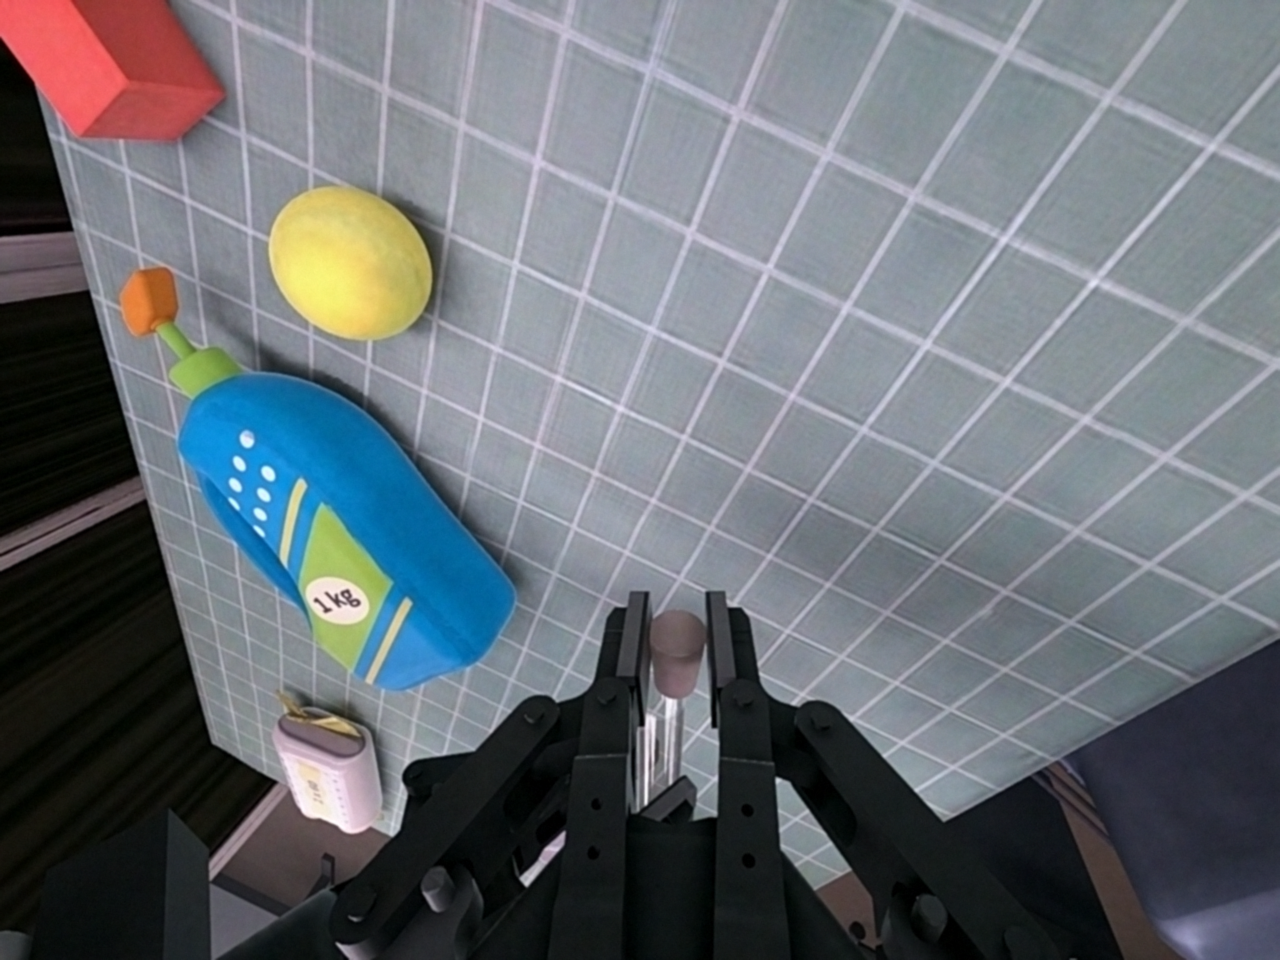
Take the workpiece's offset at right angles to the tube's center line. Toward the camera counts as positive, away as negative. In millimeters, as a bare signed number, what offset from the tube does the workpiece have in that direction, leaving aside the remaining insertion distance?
3
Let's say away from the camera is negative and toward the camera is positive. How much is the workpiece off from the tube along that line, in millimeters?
+3 mm
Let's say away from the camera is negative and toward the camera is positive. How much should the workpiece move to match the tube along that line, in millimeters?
-3 mm
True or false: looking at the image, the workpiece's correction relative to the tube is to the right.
False
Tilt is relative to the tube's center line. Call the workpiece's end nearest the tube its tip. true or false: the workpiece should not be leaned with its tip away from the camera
true
